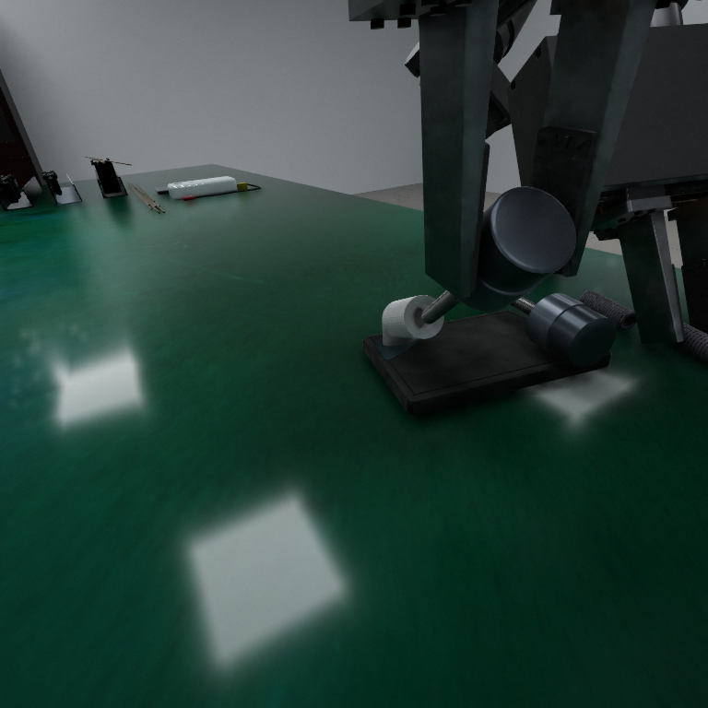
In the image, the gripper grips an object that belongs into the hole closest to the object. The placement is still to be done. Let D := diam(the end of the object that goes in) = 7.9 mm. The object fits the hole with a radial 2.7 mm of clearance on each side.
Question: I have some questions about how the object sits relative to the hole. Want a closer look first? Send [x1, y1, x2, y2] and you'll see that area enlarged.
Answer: [370, 270, 470, 370]
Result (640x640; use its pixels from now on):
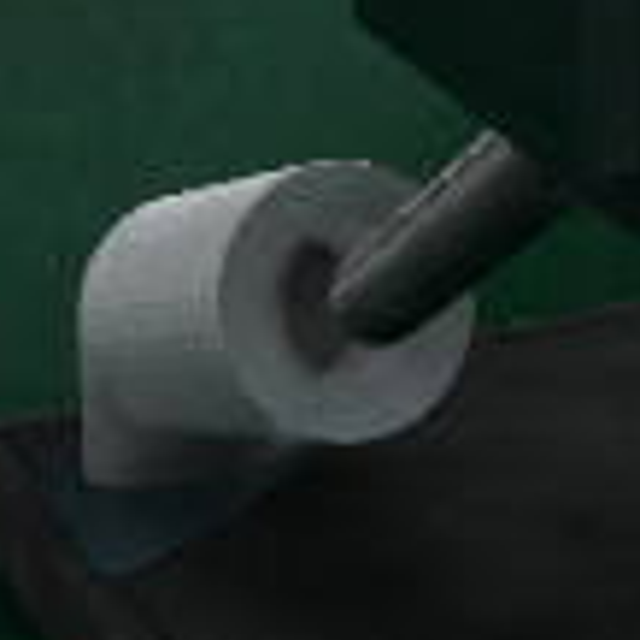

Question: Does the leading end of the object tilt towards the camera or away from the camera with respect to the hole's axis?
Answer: away

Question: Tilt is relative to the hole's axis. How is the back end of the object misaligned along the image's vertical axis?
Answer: Tilted up

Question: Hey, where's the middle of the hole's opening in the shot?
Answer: (347, 302)

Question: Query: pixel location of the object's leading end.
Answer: (376, 299)

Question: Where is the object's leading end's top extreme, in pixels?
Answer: (367, 251)

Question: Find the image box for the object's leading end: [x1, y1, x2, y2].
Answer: [330, 252, 423, 346]

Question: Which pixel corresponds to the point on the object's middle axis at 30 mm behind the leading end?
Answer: (525, 173)

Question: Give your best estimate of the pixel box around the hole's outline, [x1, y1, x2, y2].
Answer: [272, 222, 420, 382]

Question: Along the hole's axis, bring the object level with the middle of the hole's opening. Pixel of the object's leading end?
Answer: (346, 302)

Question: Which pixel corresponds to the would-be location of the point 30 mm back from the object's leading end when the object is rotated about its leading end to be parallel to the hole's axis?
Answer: (552, 282)

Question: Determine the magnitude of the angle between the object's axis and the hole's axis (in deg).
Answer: 15.0 degrees
